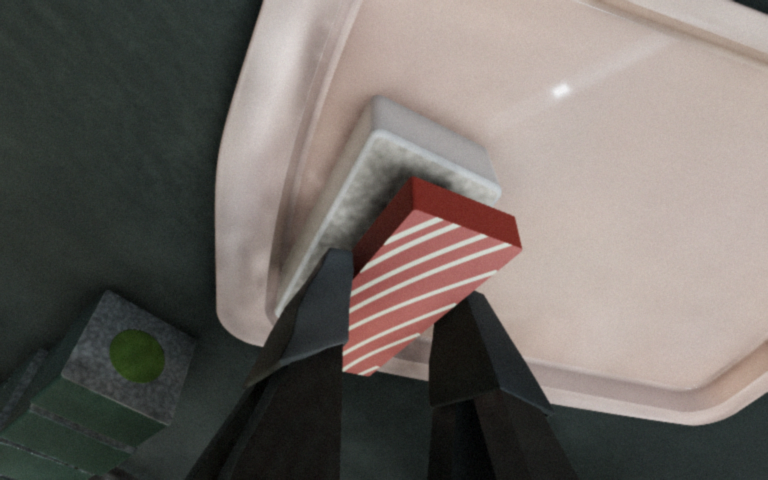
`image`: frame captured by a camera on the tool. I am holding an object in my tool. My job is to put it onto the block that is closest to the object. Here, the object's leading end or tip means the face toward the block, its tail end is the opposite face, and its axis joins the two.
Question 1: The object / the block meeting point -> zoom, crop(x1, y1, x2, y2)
crop(180, 0, 620, 440)
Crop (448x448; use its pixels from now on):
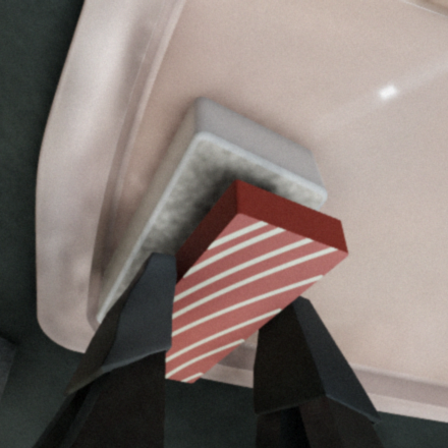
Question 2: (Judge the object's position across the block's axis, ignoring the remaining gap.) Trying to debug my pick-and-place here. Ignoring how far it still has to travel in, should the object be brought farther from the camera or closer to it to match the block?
Farther
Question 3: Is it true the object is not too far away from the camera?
Yes
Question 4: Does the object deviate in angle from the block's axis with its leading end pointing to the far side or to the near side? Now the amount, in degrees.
13° to the near side
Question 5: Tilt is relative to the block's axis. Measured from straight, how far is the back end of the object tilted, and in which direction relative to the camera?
13°, away from the camera
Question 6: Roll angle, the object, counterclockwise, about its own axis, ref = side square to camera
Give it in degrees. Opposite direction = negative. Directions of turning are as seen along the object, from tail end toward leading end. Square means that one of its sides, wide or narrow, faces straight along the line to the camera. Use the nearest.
-29
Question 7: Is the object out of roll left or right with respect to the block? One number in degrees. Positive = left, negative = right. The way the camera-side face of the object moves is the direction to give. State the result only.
0
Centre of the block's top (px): (200, 265)
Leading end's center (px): (209, 286)
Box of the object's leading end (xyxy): [108, 177, 344, 355]
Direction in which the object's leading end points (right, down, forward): [-0.02, -0.79, 0.61]
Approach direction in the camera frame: [-0.03, -0.63, 0.78]
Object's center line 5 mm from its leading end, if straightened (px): (210, 300)
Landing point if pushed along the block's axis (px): (208, 257)
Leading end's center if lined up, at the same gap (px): (201, 295)
